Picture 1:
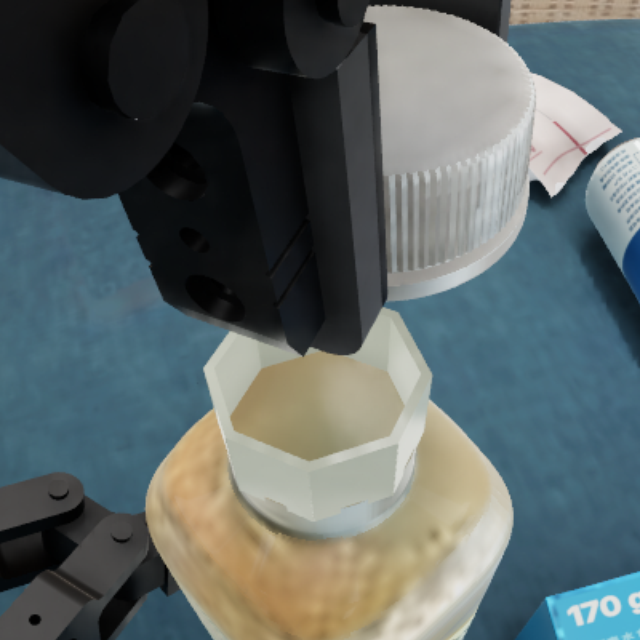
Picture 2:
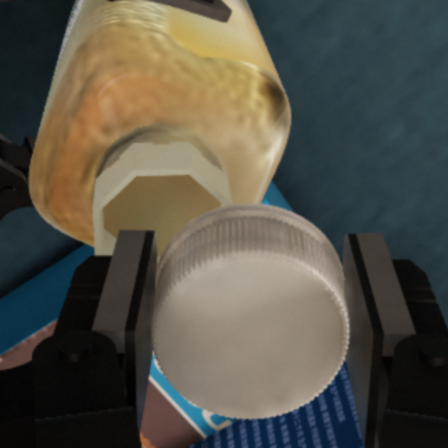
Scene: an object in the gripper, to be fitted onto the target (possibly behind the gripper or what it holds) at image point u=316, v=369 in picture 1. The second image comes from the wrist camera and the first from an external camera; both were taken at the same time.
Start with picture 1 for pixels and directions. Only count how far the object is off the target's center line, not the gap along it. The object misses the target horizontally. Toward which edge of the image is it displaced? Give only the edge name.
right

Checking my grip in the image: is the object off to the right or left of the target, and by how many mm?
Right, 8.8 mm

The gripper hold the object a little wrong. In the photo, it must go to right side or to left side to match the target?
Left side

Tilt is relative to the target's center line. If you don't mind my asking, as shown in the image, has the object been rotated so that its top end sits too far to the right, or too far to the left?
Its top end sits 3° too far to the left.

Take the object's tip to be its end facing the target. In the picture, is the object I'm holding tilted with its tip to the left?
No

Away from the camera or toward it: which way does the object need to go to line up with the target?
toward

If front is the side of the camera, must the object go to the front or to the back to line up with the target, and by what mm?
To the front, 13.2 mm.

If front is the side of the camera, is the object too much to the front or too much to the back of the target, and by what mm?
Too much to the back, 13.2 mm.

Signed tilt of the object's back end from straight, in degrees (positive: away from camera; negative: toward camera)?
-4°

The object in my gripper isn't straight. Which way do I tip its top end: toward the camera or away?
Away from the camera.
